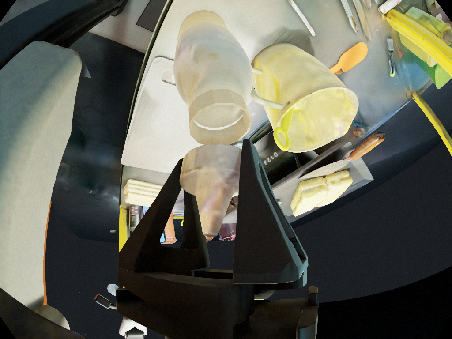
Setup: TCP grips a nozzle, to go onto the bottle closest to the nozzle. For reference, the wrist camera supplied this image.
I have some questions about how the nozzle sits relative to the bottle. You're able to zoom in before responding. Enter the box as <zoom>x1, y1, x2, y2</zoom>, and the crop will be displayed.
<zoom>70, 90, 300, 320</zoom>
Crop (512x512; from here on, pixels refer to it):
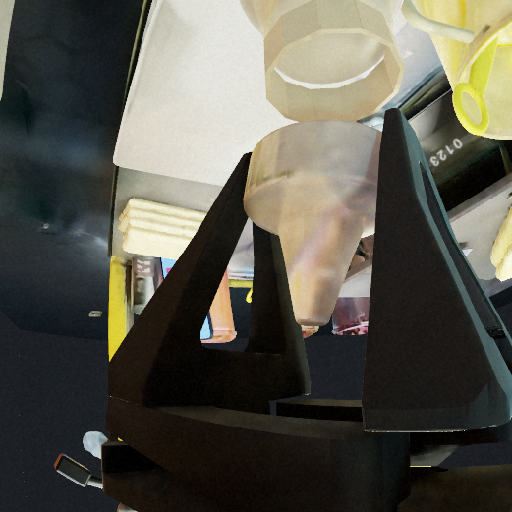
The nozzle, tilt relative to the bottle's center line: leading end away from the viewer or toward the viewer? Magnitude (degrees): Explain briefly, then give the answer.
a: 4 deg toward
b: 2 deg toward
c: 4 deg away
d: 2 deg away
Leading end at [327, 162]
30 mm back along its center line: [322, 262]
If it were straight, that would be at [343, 261]
The difference has a component of 1.3 px toward the viewer
At about 1.27 px/mm, that's 1.3 / 1.27 = 1.0 mm
Its back end leans asin(1.0 / 30) = 2° that way, so its leading end points away from the viewer
So: d
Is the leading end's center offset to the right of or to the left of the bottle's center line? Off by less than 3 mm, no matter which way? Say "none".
left
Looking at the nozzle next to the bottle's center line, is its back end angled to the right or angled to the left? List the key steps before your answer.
Leading end at [327, 162]
30 mm back along its center line: [322, 262]
If it were straight, that would be at [343, 261]
The difference has a component of 19.8 px to the left
At about 3.96 px/mm, that's 19.8 / 3.96 = 5.0 mm
Its back end leans asin(5.0 / 30) = 10° that way, so its leading end points to the right
So: left
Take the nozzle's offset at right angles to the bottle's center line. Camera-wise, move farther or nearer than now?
Nearer
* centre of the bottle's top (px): [335, 82]
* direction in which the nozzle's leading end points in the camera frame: [0.01, -0.85, 0.52]
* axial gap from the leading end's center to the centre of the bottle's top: 14.6 mm
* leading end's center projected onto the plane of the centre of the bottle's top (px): [321, 122]
